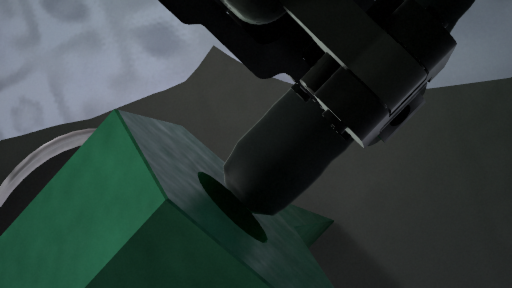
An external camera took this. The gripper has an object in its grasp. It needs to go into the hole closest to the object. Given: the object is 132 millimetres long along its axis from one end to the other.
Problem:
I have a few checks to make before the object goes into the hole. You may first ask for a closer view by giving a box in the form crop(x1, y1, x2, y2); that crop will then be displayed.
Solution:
crop(130, 50, 330, 250)
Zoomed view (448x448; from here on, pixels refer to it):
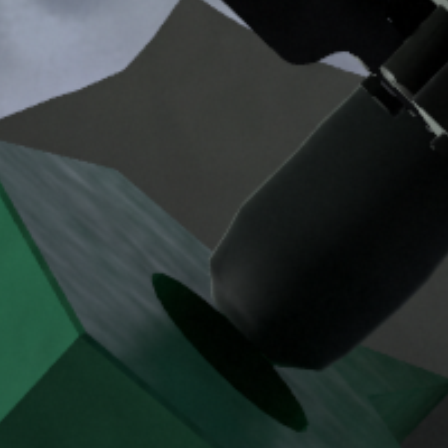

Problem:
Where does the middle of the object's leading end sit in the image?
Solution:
(244, 332)

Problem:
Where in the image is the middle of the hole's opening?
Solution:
(229, 351)

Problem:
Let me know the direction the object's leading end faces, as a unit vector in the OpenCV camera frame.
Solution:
[-0.70, 0.71, 0.08]

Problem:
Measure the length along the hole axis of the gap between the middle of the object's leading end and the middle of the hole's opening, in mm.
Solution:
1 mm

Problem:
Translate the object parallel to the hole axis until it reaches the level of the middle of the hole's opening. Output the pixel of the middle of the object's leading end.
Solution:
(236, 340)

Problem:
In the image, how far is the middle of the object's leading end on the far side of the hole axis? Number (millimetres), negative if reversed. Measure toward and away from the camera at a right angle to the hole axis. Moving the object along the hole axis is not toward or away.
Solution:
6

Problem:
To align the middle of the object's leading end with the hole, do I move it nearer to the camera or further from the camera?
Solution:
nearer

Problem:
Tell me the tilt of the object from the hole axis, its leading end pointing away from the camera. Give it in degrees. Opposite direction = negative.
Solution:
-6.6

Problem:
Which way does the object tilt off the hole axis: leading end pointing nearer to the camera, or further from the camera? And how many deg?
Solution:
nearer, 6.6 degrees
